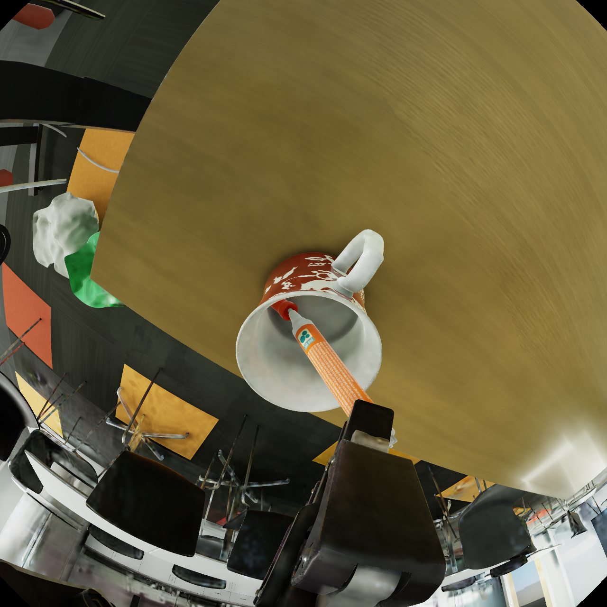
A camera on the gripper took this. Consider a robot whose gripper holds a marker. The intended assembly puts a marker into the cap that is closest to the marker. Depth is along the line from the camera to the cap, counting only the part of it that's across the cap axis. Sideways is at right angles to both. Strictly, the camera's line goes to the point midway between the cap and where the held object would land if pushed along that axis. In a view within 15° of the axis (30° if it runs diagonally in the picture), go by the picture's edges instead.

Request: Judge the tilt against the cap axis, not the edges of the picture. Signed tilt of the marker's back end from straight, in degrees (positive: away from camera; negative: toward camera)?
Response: -3°
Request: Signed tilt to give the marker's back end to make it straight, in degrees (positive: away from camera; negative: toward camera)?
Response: +3°
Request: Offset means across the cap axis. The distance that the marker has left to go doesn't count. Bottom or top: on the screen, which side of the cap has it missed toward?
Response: top
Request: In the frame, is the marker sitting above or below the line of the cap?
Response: Above
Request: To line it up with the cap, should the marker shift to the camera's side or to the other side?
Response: the other side
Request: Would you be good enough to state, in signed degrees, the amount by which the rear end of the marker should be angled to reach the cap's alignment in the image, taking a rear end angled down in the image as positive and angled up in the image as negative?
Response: -13°
